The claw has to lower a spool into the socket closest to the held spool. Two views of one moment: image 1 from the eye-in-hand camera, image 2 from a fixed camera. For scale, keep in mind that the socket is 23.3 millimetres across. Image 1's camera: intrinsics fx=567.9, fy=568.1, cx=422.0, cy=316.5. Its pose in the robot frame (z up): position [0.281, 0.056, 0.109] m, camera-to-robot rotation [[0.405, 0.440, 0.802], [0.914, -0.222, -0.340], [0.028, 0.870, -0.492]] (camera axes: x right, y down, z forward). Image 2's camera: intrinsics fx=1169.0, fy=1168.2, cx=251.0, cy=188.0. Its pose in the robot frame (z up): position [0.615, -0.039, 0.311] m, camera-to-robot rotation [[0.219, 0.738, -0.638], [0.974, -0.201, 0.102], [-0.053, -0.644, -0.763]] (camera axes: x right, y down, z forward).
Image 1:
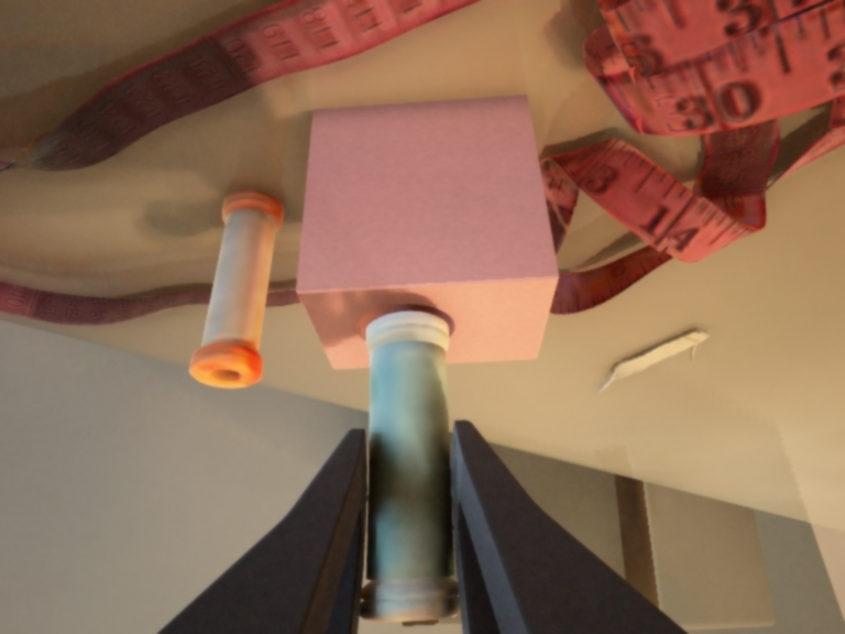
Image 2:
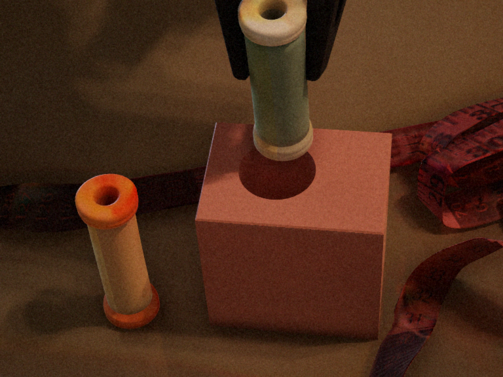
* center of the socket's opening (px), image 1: (406, 329)
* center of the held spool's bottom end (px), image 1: (407, 326)
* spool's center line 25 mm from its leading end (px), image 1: (408, 440)
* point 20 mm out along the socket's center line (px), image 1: (407, 409)
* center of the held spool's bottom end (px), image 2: (283, 139)
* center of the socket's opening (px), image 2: (277, 170)
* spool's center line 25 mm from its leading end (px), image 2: (278, 86)
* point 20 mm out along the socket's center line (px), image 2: (274, 124)
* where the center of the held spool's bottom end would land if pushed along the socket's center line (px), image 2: (283, 148)
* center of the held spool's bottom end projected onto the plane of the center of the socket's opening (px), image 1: (407, 310)

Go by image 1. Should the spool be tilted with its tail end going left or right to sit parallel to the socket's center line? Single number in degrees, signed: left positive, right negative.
-0.2

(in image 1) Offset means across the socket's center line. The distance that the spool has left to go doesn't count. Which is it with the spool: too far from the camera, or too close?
Too close to the camera, 9 mm.

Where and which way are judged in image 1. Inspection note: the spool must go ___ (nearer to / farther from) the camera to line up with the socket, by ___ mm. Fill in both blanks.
Farther from, 9 mm

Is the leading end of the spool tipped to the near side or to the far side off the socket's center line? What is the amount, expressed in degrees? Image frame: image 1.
near side, 5.0 degrees

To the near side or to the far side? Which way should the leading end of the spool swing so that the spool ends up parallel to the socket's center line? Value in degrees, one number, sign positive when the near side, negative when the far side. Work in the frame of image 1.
-5.0
